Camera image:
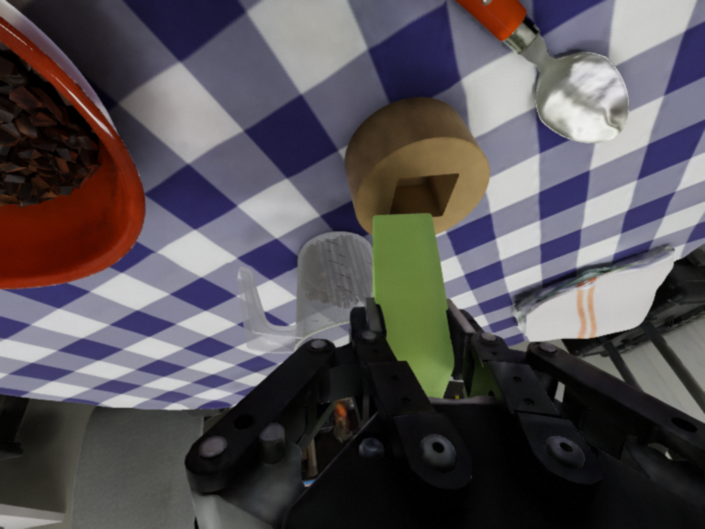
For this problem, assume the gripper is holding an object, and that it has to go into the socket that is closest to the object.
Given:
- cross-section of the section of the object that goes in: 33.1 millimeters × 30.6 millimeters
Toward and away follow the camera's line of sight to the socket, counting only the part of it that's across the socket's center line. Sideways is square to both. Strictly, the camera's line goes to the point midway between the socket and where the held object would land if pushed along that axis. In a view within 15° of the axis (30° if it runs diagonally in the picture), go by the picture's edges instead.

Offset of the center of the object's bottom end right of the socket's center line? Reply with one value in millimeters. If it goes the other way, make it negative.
-18.3
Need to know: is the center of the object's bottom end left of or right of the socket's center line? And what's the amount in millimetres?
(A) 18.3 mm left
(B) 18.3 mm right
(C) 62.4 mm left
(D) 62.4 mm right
A
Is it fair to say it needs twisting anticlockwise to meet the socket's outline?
No
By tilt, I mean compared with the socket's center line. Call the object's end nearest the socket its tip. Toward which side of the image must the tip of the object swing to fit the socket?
Left
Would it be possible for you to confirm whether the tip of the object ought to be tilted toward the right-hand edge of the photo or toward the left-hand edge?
It ought to be tilted toward the left-hand edge.
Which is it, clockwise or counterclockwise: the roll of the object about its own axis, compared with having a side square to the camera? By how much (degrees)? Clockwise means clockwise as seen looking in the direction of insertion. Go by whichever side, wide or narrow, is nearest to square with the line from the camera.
7° clockwise
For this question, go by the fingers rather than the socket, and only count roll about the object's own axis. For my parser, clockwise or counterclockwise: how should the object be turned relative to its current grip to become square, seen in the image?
clockwise
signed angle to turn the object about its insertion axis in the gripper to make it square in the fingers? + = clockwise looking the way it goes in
+5°
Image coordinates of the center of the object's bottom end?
(400, 229)
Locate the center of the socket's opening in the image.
(422, 198)
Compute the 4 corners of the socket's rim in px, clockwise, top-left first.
(396, 178), (459, 173), (443, 216), (388, 221)
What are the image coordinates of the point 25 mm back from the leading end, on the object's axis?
(403, 265)
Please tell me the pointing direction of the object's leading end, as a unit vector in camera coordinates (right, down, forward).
[0.00, -0.83, 0.56]
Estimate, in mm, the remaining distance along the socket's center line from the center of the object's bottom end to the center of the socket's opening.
19.2 mm
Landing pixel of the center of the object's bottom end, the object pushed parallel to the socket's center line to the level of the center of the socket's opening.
(392, 206)
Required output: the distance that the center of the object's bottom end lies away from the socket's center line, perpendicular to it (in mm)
18.7
